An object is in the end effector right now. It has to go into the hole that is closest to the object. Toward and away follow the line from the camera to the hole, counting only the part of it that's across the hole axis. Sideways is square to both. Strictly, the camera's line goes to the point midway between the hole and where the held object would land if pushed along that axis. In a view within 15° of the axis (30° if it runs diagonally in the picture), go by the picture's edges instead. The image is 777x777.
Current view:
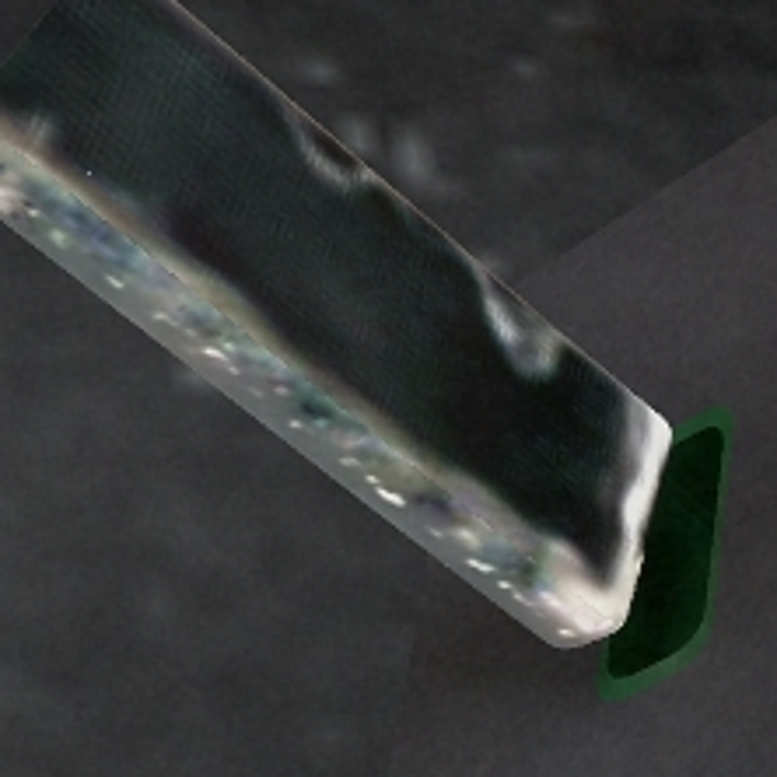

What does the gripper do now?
Turn the object 8° counterclockwise, as seen from its rear end. Shift the object 1.6 mm up in the image and 1.3 mm toward the camera. Then guide it straight in.
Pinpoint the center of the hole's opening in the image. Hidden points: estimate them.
(665, 550)
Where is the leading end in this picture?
(628, 545)
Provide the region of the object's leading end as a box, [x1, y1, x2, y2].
[566, 428, 688, 664]
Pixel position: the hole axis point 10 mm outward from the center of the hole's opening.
(581, 481)
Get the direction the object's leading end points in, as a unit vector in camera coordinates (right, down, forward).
[0.74, 0.48, 0.46]
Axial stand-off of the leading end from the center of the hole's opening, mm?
2.2 mm
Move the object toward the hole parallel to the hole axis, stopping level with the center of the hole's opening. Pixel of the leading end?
(646, 560)
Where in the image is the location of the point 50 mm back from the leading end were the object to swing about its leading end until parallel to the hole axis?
(158, 163)
